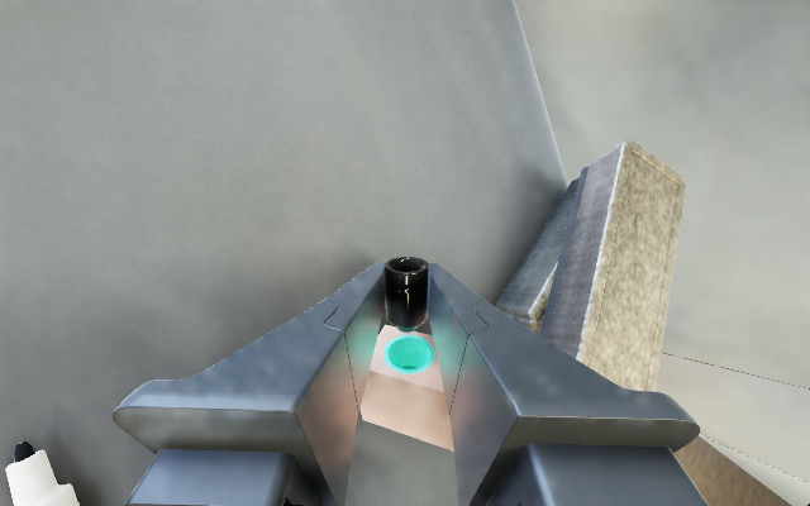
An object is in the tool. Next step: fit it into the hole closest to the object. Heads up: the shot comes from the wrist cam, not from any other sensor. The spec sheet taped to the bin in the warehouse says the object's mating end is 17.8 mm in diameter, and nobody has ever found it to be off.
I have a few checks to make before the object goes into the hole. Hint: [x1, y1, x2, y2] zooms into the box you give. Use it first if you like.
[330, 240, 490, 400]
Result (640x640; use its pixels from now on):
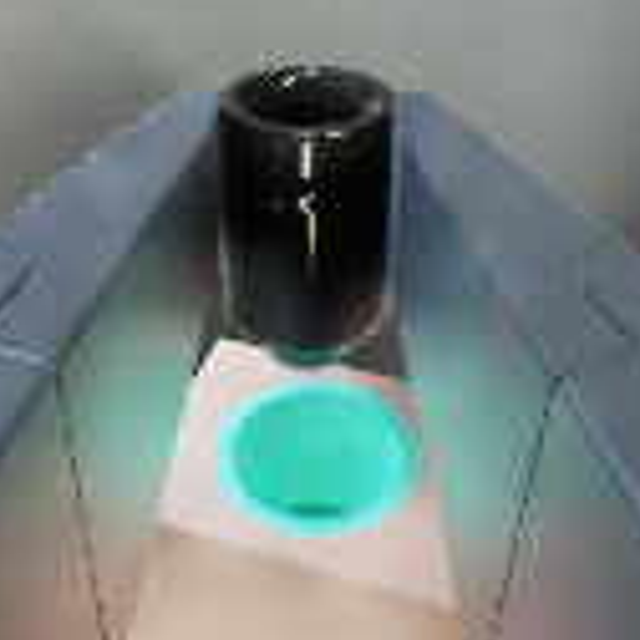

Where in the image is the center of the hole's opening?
x=315, y=451

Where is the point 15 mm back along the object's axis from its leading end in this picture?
x=307, y=224

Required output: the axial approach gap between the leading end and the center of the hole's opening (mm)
9

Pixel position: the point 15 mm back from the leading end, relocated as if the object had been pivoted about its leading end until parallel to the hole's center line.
x=308, y=230

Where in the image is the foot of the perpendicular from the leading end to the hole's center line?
x=316, y=382

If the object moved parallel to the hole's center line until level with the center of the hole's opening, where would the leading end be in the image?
x=306, y=413

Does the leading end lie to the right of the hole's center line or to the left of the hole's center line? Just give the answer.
left

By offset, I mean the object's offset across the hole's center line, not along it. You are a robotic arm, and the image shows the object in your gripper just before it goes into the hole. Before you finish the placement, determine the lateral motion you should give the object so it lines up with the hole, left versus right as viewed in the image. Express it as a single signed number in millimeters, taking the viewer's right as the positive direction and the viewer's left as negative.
+1 mm

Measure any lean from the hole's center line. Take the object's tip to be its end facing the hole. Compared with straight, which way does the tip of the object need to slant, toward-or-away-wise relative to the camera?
Away from the camera

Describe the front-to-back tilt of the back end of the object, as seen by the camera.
Leaning away from the camera

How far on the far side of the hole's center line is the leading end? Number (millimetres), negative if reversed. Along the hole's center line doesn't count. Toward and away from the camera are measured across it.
6

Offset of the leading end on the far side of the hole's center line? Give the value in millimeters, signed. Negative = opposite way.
6

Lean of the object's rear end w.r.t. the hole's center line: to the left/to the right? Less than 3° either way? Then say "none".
none

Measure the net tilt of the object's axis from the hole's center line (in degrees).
4
